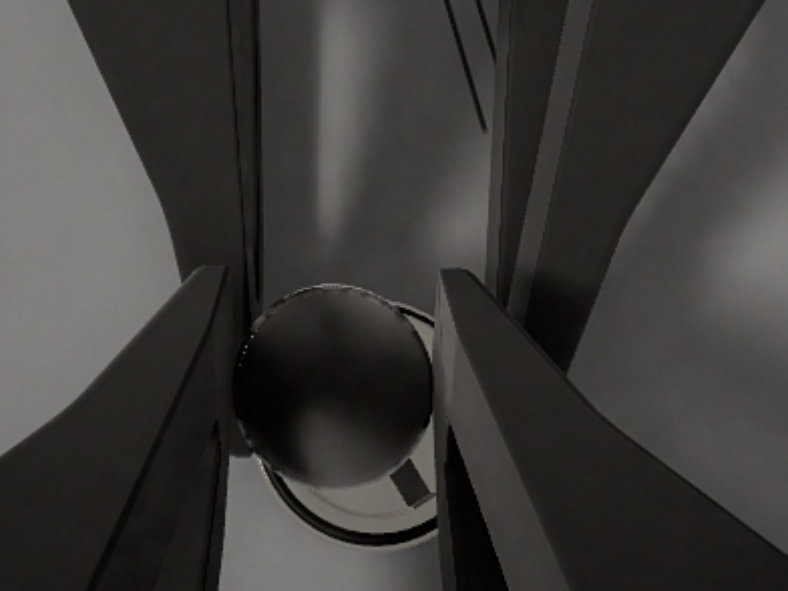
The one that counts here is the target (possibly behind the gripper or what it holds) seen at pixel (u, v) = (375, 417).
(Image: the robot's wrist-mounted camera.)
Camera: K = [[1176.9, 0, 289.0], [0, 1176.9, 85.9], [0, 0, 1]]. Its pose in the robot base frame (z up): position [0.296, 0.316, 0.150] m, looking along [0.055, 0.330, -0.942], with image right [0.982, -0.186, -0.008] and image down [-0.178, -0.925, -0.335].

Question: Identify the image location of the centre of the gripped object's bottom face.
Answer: (332,383)
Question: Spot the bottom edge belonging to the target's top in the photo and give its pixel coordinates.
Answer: (377,534)
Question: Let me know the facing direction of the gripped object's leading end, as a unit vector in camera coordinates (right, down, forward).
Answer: [0.03, 0.07, 1.00]
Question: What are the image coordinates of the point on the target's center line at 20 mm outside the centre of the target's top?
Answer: (387,403)
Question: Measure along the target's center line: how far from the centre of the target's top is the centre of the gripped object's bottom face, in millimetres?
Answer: Can't tell exactly from nearly end-on: probably 8 to 23 mm. A side view would settle it.
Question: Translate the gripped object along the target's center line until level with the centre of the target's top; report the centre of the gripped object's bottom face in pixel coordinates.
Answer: (328,400)
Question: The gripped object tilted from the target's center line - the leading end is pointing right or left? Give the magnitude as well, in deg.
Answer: right, 2 degrees
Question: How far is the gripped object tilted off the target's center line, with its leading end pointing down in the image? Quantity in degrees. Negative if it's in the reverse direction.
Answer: -16
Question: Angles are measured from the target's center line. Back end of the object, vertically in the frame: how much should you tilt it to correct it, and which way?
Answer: 16°, up
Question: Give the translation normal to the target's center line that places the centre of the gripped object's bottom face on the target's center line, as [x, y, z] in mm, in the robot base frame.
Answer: [4.9, -2.9, 0.0]
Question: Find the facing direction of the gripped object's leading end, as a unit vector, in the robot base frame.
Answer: [0.08, 0.26, -0.96]
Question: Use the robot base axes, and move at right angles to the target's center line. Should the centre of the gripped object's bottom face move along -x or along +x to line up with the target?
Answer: +x
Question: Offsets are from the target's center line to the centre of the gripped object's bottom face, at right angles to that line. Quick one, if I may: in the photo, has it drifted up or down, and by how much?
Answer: Up, 2 mm
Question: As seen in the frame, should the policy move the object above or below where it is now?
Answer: Below
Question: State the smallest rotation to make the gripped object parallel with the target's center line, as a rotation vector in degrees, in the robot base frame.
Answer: [-15, 4, 0]
